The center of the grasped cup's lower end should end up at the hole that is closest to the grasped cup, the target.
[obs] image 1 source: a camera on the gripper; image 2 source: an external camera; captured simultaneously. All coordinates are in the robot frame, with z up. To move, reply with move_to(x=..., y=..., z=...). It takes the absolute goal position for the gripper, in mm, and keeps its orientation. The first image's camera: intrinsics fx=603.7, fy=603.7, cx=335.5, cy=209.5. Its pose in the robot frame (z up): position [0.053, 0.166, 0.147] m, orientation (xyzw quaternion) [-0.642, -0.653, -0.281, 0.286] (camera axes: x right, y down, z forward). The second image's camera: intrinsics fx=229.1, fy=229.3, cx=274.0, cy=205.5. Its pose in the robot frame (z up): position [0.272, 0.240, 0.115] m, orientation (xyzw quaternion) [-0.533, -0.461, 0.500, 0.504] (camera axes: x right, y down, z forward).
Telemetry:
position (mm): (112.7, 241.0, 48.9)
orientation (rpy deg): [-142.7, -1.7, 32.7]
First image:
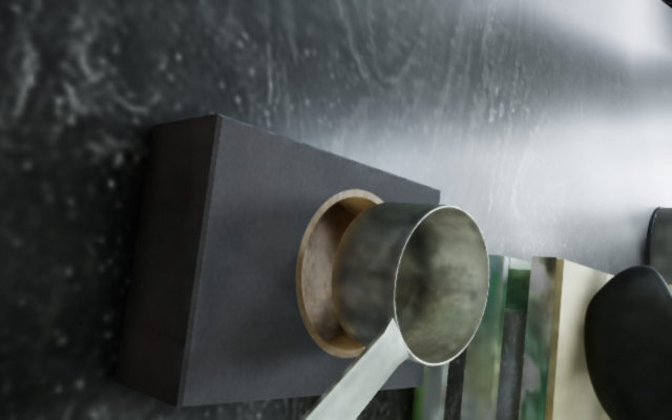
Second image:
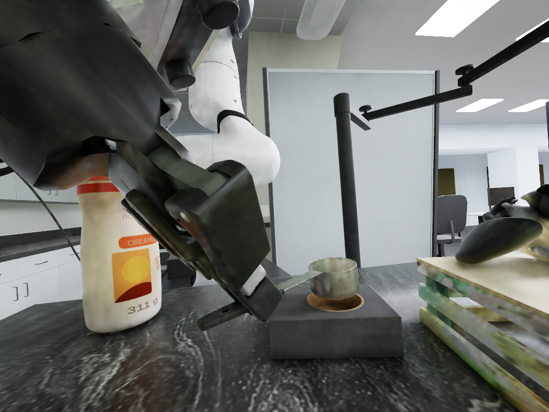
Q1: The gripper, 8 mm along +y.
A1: move_to(x=112.7, y=249.0, z=48.9)
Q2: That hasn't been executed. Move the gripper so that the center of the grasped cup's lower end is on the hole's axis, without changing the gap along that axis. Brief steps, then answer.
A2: Now at (112.7, 241.0, 48.9)
Move by (0.2, -0.9, 0.0)
x: 112.7 + 0.2 = 112.9
y: 241.0 - 0.9 = 240.1
z: 48.9 + 0.0 = 48.9
Answer: move_to(x=112.9, y=240.1, z=48.9)
